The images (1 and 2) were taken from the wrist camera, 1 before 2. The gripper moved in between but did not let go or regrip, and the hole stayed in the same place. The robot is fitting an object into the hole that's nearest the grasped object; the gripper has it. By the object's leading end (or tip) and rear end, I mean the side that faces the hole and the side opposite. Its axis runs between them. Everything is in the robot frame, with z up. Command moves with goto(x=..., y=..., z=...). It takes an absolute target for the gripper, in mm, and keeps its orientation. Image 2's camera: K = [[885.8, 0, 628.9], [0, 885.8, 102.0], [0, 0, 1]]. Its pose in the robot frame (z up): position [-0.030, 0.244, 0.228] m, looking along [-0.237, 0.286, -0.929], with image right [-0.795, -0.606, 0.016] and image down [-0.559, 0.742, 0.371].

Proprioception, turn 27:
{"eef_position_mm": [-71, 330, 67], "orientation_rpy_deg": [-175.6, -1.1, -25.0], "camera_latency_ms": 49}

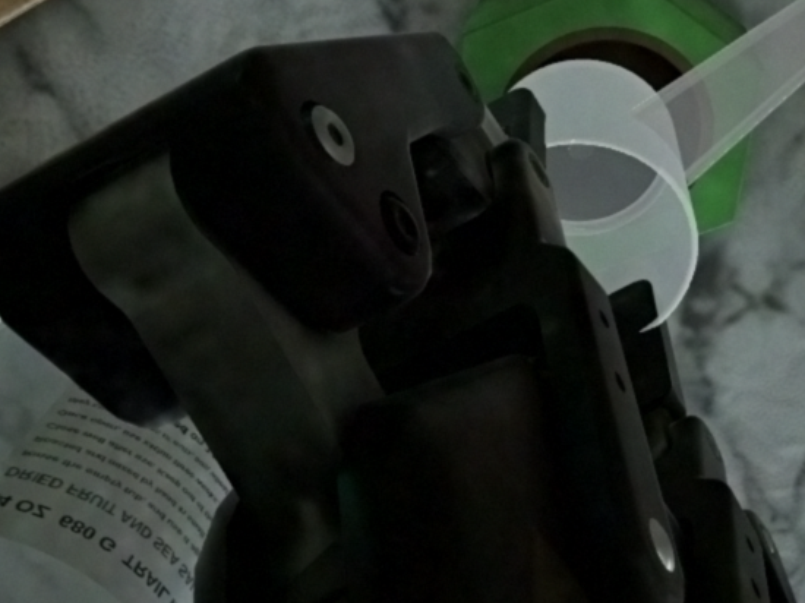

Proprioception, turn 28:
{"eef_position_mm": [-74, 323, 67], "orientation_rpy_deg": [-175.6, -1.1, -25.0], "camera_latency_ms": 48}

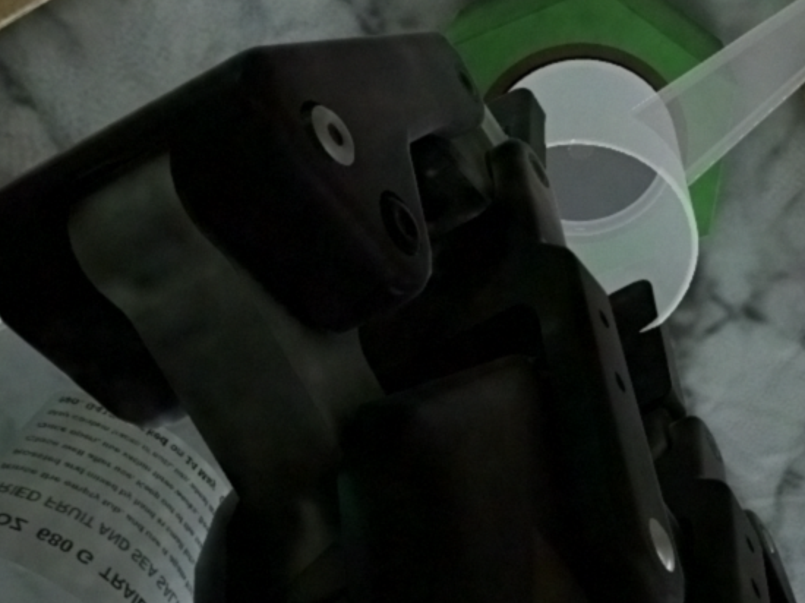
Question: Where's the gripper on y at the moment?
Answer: 323
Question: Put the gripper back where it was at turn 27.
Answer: goto(x=-71, y=330, z=67)
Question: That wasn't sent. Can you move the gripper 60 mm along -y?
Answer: goto(x=-74, y=263, z=67)
